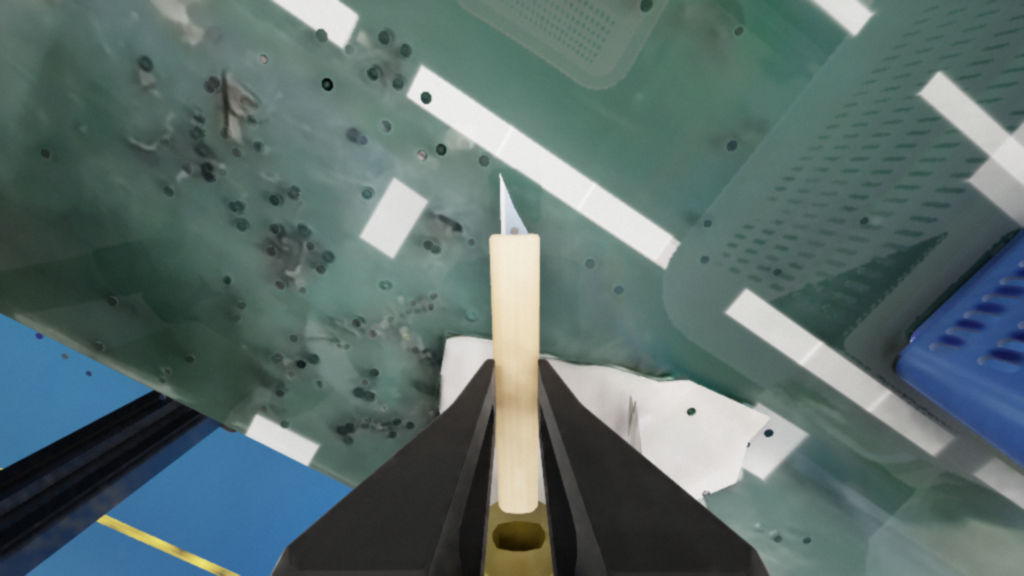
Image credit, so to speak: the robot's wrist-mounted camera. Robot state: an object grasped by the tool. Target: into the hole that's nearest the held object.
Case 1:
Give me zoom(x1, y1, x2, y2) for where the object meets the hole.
zoom(390, 366, 600, 576)
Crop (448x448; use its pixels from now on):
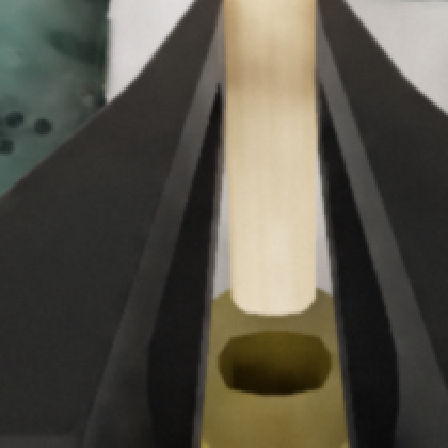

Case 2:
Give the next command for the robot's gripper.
It's lined up and straight, so push it straight in.
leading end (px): [273, 302]
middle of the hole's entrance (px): [274, 361]
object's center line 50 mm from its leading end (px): [270, 52]
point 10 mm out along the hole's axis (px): [274, 318]
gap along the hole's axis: 11.8 mm
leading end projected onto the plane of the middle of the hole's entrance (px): [274, 353]
